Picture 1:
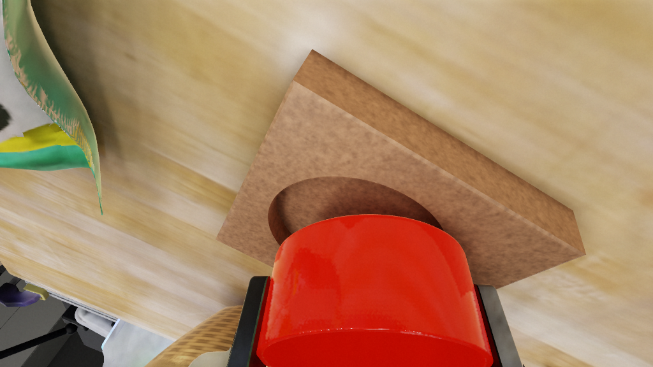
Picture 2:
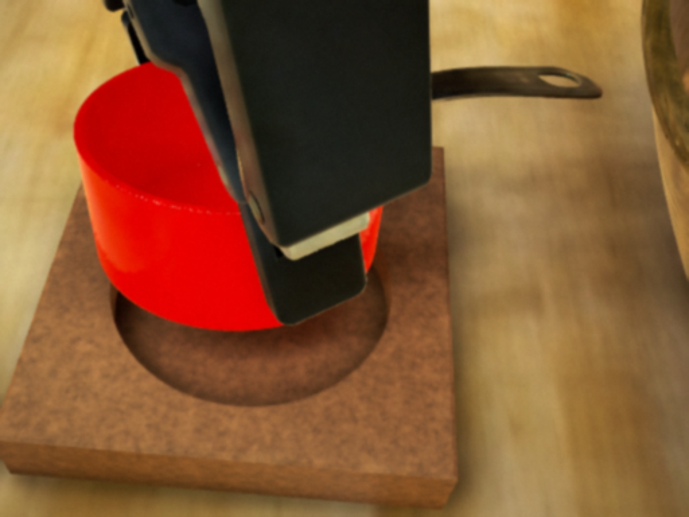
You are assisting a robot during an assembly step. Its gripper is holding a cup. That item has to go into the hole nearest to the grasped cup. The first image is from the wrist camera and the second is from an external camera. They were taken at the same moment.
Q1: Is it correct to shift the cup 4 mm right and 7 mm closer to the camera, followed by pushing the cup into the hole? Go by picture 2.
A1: Not yet. Tilt the cup's tail end 12° closer to the camera, pivoting on its leading end. Then make that move, and push it straight in.
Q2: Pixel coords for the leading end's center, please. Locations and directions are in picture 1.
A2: (367, 264)
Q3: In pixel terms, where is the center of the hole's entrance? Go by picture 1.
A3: (352, 241)
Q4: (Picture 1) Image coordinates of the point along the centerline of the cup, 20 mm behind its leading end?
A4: (369, 317)
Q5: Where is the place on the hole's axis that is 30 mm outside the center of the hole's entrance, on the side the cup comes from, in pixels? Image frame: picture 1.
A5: (335, 311)
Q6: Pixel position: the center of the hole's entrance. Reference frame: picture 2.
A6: (253, 280)
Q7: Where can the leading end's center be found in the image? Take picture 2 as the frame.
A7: (239, 238)
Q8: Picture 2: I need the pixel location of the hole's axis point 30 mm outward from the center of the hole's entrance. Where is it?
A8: (254, 205)
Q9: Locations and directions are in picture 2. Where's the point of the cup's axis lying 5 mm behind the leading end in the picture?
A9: (239, 222)
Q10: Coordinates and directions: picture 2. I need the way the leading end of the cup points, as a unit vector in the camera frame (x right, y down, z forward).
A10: [-0.08, 0.76, 0.64]
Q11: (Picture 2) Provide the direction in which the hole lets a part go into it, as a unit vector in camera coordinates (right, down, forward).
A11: [-0.10, 0.61, 0.79]
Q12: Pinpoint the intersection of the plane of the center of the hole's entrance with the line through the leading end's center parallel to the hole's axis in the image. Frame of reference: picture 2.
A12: (239, 260)
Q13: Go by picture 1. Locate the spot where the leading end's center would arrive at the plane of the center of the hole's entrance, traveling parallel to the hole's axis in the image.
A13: (371, 244)
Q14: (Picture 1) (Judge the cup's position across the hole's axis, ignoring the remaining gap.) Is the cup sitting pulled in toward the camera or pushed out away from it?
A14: Pulled in toward the camera, 2 mm.
